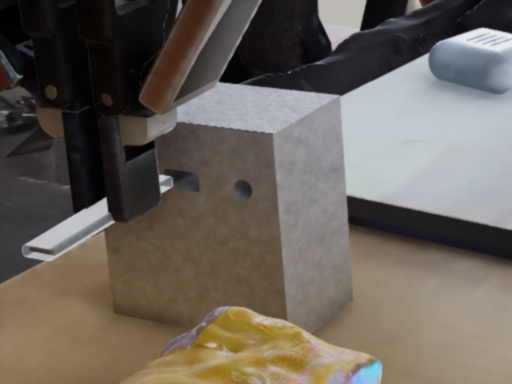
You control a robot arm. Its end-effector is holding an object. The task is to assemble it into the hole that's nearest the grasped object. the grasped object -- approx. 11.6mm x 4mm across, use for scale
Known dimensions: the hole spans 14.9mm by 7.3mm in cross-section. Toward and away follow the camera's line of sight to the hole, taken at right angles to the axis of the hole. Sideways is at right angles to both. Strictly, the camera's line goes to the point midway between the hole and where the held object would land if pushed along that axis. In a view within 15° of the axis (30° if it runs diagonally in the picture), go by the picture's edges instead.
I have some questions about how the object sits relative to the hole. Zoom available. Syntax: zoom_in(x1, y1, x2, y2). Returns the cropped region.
zoom_in(90, 90, 240, 240)
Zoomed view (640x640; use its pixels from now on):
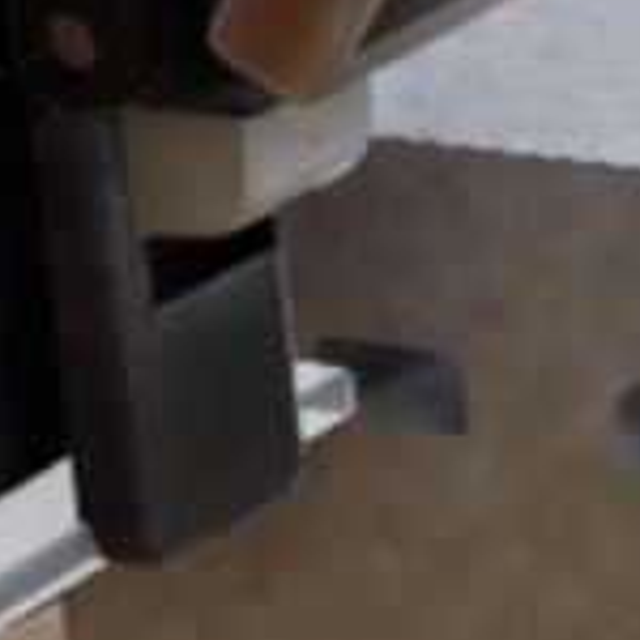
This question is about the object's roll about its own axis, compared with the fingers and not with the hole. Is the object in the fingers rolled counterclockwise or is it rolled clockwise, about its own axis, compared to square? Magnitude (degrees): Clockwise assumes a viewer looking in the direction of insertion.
clockwise, 1°
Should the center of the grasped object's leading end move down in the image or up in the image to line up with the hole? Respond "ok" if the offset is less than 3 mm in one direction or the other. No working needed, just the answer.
down
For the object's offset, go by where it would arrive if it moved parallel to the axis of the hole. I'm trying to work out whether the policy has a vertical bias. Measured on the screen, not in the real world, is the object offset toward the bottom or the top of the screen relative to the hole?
Top
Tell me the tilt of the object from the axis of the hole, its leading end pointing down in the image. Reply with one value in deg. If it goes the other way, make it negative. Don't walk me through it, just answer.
-1
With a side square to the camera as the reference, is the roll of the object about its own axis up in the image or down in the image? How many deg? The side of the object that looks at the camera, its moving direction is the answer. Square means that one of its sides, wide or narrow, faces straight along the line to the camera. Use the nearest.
down, 32°
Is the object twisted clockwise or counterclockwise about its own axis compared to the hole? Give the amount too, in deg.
clockwise, 1°
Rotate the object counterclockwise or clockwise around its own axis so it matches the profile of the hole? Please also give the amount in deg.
counterclockwise, 1°
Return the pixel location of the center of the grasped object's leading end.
[297, 380]
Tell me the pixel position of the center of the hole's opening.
[391, 386]
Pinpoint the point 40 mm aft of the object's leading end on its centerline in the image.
[3, 558]
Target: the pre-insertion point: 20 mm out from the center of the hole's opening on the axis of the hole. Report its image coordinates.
[250, 467]
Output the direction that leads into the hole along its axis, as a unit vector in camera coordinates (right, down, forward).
[0.53, -0.33, 0.78]
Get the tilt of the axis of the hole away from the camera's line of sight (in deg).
41°
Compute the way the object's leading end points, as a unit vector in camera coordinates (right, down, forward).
[0.52, -0.35, 0.78]
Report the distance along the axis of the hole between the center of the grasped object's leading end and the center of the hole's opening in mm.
11.0 mm
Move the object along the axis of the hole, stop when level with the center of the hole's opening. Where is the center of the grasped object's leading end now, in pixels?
[374, 337]
